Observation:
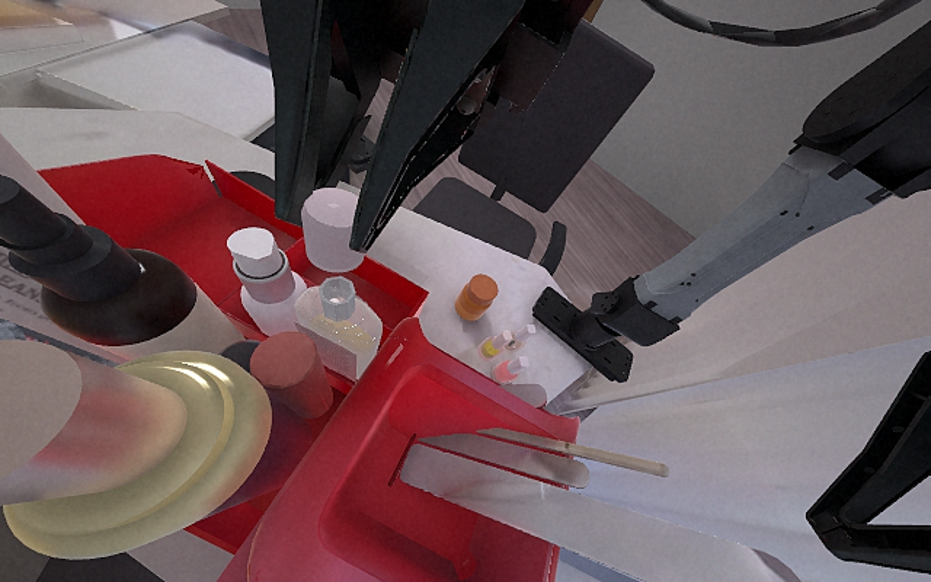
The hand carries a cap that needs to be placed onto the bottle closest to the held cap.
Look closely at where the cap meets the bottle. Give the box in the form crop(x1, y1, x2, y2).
crop(230, 160, 390, 320)
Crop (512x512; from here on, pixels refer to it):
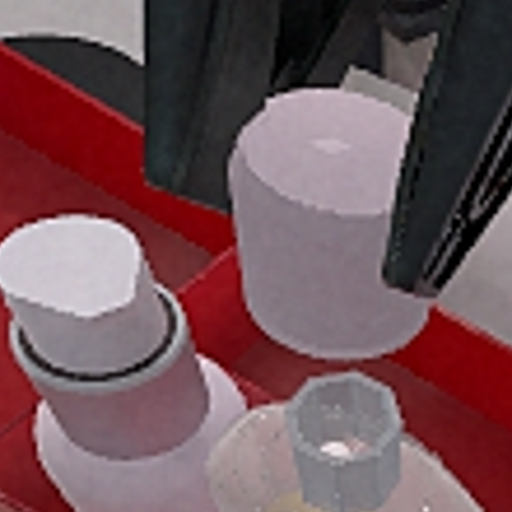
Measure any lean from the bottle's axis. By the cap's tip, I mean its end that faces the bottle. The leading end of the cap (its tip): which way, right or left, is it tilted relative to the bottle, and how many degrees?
Left, 3°
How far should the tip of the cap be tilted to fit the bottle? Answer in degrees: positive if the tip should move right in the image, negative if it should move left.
+3°
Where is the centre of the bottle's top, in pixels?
[344, 416]
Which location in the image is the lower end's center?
[341, 293]
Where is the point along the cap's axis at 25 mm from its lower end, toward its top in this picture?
[344, 133]
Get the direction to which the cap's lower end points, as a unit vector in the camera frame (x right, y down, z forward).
[-0.36, 0.56, 0.75]
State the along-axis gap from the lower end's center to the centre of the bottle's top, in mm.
31 mm
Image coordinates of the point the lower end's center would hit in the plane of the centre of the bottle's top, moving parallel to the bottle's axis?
[351, 416]
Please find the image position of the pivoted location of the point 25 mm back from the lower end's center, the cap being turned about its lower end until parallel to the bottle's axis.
[329, 144]
